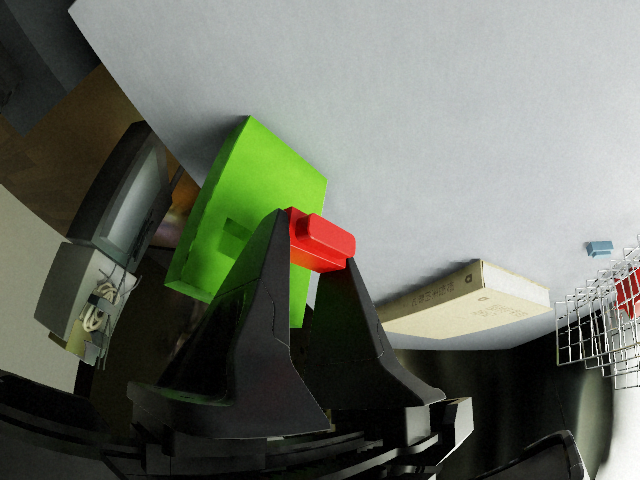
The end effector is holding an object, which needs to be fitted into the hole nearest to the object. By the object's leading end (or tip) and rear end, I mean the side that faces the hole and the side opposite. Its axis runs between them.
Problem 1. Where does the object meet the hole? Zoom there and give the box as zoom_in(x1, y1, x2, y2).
zoom_in(170, 130, 370, 330)
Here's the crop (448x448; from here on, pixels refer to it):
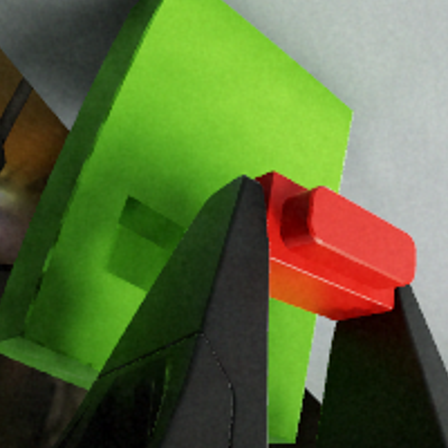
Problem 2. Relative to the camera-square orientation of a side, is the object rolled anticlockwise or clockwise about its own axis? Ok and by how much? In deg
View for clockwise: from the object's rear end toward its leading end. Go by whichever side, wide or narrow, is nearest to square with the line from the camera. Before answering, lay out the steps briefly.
Across its leading end, its midline runs from (274, 299) to (283, 226)
Square to the camera, that would run from (289, 300) to (268, 224)
So it's rolled about 30° clockwise
So: clockwise, 30°
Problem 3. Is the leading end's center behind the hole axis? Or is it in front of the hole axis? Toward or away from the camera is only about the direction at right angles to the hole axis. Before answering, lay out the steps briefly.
Leading end at (278, 262), hole at (185, 269)
Gap along the axis ≈ 19.2 mm
Pushed straight in, it lands at (216, 280)
Its miss has a component of 26.8 px away from the viewer
Scale that way ≈ 3.82 px/mm
Offset = 26.8 / 3.82 = 7.0 mm
So: behind
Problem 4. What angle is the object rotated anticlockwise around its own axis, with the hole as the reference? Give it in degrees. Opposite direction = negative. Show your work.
Across its leading end, its midline runs from (274, 299) to (283, 226)
Matched to the hole, that would run from (270, 298) to (286, 228)
So it's rolled about 7° anticlockwise
So: 7
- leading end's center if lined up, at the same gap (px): (246, 249)
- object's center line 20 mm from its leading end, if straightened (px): (360, 238)
